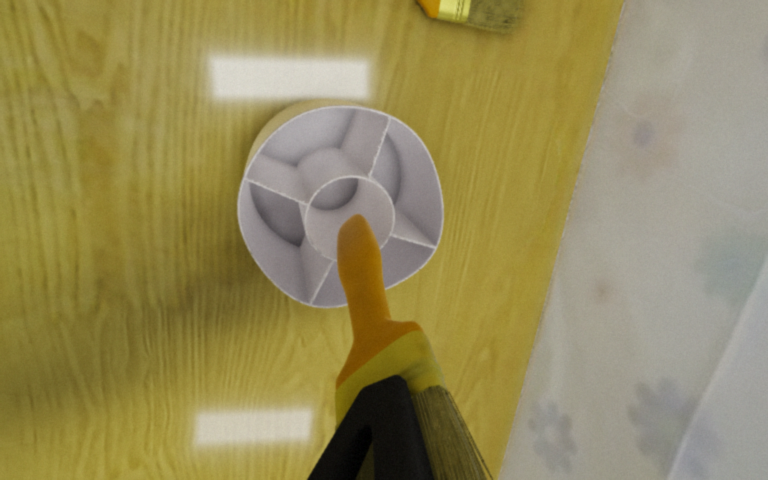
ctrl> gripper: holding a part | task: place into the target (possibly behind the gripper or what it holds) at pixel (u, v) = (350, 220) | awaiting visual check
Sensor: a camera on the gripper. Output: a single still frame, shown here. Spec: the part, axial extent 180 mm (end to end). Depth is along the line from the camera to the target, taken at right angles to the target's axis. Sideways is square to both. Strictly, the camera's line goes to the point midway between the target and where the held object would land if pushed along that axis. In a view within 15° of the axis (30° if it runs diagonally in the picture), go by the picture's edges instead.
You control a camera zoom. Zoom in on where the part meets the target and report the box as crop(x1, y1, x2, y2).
crop(280, 140, 460, 320)
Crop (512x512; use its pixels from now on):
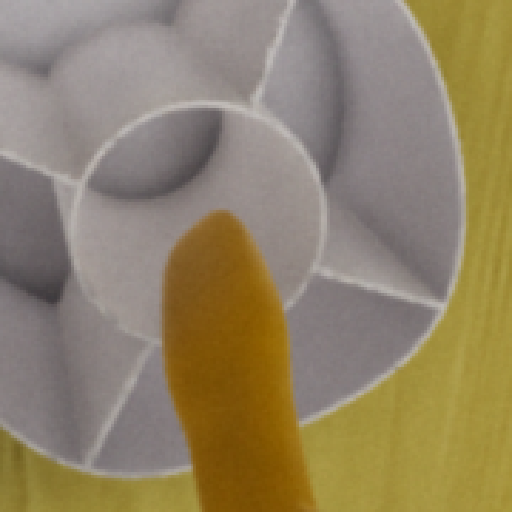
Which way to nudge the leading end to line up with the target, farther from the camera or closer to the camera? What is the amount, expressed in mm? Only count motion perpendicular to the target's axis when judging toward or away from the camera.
0.3 mm farther
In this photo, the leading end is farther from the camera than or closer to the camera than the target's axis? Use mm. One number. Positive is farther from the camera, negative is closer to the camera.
-0.3
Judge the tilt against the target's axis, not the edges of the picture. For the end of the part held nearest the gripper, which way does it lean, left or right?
left
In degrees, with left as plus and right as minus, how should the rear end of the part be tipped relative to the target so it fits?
-7°
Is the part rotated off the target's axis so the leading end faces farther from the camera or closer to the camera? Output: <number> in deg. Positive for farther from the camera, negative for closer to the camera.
-3
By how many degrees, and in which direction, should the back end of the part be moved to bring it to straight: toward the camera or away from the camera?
3°, toward the camera
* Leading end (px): (202, 232)
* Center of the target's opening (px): (201, 229)
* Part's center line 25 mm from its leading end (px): (213, 289)
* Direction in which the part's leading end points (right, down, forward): [-0.15, -0.44, 0.89]
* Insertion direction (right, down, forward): [-0.24, -0.34, 0.91]
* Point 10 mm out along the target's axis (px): (209, 245)
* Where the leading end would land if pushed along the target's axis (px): (199, 228)
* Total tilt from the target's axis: 8°
